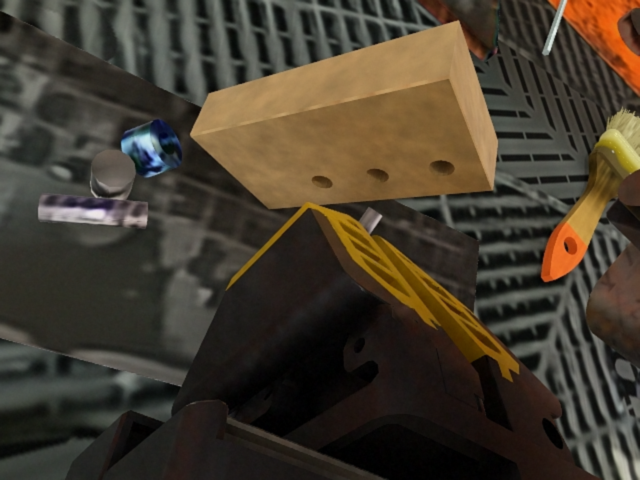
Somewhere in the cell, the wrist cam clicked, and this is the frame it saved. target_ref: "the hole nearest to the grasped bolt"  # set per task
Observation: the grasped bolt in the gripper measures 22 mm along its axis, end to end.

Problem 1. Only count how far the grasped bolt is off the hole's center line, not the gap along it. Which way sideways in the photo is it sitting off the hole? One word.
right
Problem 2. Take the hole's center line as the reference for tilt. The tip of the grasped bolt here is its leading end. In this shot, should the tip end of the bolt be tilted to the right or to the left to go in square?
It should be tilted to the left.
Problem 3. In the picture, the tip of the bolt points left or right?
right
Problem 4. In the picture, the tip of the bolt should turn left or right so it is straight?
left
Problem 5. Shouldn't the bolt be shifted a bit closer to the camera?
No
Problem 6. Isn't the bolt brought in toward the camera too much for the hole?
Yes
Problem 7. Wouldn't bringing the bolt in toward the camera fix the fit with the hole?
No
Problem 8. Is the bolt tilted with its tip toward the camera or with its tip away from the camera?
It's tilted 28° with its tip toward the camera.
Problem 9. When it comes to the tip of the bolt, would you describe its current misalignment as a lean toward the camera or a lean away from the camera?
Toward
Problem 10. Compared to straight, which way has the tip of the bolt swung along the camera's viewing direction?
Toward the camera
